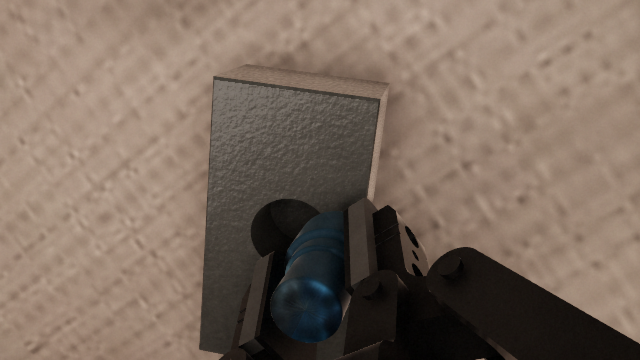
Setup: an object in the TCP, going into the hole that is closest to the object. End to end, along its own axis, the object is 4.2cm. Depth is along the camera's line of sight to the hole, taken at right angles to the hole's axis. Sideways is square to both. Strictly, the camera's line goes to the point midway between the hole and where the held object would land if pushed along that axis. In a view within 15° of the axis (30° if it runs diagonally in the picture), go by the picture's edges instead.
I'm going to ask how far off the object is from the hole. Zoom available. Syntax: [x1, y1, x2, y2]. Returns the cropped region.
[130, 10, 480, 360]
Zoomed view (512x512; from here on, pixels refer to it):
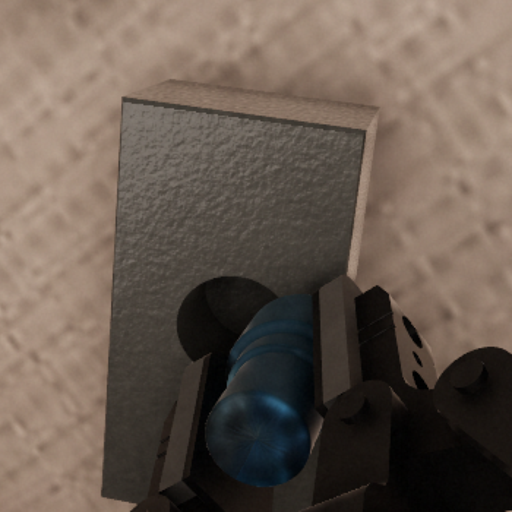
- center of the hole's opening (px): [234, 329]
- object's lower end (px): [305, 347]
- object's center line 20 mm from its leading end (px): [287, 387]
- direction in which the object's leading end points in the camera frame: [0.19, -0.26, 0.95]
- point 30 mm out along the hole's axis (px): [198, 388]
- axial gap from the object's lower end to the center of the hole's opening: 11.5 mm
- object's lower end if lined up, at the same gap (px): [221, 350]
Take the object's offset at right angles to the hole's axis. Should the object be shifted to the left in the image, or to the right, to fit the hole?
It should be shifted to the left.
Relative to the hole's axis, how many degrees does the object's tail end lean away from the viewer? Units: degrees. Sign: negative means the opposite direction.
-1
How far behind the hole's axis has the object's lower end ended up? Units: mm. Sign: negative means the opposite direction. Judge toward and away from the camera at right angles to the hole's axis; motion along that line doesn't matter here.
-9.2
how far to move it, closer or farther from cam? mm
farther, 9.2 mm
